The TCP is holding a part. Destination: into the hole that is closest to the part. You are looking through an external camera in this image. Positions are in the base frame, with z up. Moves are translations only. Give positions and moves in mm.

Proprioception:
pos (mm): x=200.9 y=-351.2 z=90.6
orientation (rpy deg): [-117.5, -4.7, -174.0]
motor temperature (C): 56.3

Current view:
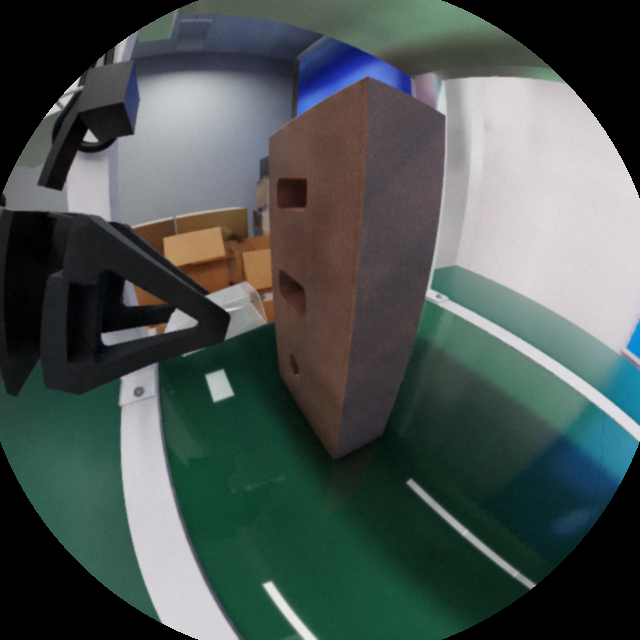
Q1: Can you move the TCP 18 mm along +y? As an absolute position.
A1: x=200.9 y=-333.2 z=90.6
